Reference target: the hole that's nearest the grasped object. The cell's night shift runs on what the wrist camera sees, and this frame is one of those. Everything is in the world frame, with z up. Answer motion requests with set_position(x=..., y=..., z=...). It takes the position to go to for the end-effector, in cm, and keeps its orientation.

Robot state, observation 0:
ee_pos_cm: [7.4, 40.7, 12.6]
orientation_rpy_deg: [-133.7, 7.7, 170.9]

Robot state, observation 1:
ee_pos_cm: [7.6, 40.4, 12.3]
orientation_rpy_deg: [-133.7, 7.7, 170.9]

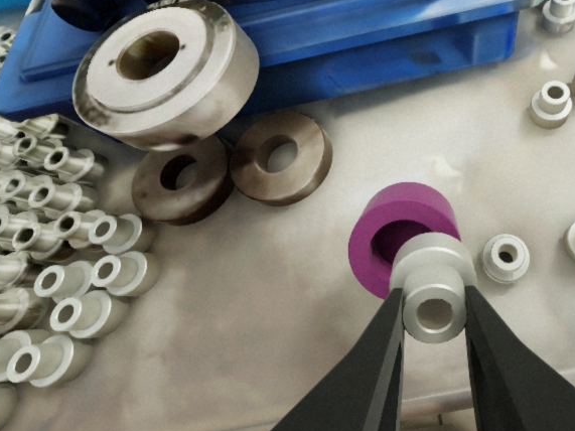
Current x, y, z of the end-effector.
[7.6, 40.4, 12.3]

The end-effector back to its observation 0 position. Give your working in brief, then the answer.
Now at [7.6, 40.4, 12.3]
Move by [-0.2, 0.3, 0.3]
x: 7.6 - 0.2 = 7.4
y: 40.4 + 0.3 = 40.7
z: 12.3 + 0.3 = 12.6
So: set_position(x=7.4, y=40.7, z=12.6)

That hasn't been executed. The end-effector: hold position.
set_position(x=7.6, y=40.4, z=12.3)
